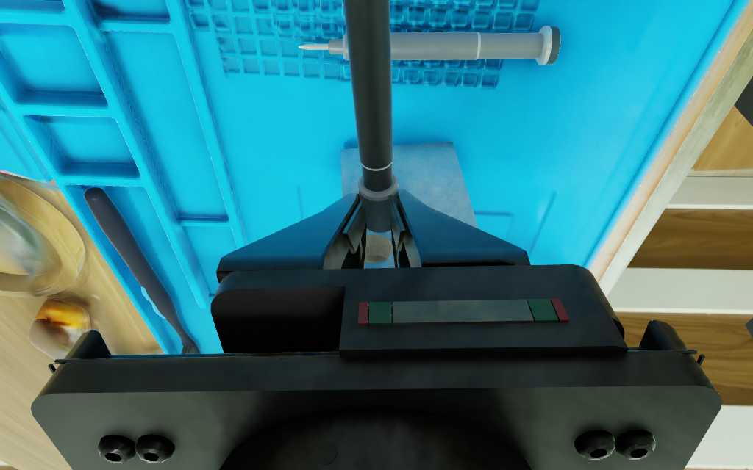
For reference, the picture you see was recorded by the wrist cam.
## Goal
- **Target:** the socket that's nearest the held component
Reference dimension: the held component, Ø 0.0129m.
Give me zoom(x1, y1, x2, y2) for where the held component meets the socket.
zoom(280, 100, 500, 320)
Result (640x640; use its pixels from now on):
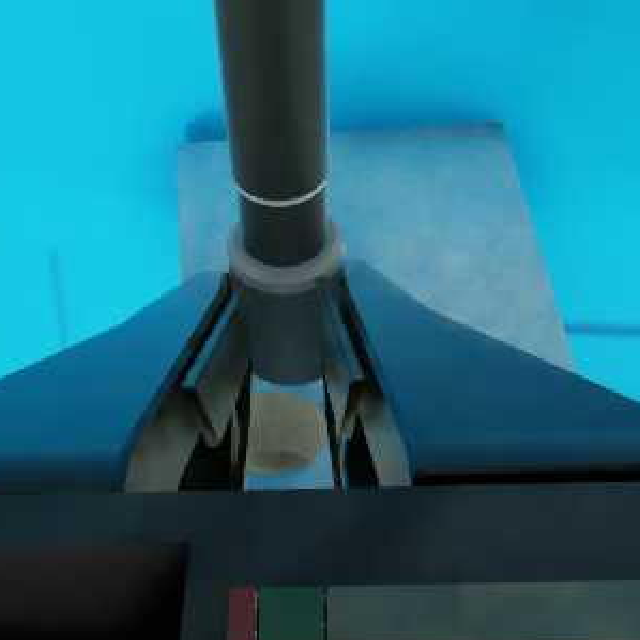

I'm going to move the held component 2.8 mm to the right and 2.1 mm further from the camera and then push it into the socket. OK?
Not yet. That move goes the wrong way. Tilt the held component's rear end 5 degrees further from the camera, pivoting on its leading end. Shift the held component 2.8 mm to the left and 2.1 mm further from the camera. Then slide it straight in.

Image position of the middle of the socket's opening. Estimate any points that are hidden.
(273, 431)

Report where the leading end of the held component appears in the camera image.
(291, 347)

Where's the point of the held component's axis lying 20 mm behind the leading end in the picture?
(284, 234)

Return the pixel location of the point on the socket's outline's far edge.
(271, 391)

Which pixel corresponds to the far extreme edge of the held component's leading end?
(289, 307)

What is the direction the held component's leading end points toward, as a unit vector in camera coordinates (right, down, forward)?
[0.05, 0.60, 0.80]

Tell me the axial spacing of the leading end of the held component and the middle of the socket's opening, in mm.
18.2

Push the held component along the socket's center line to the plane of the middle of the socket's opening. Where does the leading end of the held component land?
(295, 443)

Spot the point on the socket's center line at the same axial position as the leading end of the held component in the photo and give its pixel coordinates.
(268, 336)

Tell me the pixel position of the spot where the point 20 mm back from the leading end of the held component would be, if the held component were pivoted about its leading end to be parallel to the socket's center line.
(287, 223)
